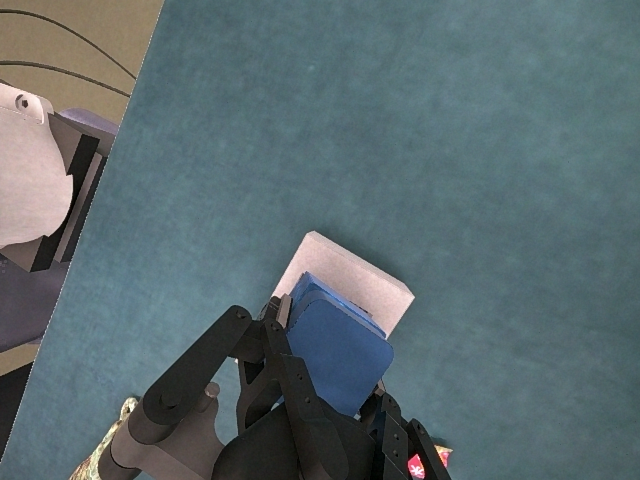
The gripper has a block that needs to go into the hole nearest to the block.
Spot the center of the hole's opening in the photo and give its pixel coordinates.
(317, 326)
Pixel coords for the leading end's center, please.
(314, 325)
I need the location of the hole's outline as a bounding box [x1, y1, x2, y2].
[264, 272, 373, 379]
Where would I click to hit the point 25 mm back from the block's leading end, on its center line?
(319, 340)
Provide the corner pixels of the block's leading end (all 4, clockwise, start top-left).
(306, 270), (368, 314), (322, 378), (257, 337)
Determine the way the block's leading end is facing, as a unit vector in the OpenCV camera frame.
[-0.15, -0.06, 0.99]
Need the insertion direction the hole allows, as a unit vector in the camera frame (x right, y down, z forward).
[0.13, -0.09, 0.99]
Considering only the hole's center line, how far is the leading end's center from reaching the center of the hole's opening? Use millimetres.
15.7 mm
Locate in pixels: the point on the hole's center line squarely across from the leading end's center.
(314, 335)
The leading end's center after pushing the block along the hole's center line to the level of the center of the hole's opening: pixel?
(317, 317)
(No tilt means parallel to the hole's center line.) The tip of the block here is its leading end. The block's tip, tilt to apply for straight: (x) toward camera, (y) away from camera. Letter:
x
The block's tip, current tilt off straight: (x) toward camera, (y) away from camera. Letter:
y
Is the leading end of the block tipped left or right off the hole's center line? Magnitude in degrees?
15° left
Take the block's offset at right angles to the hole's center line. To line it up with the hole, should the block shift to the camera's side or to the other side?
the other side
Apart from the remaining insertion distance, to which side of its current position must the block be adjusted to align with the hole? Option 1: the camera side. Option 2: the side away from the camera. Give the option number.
2
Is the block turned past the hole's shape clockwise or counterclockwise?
clockwise
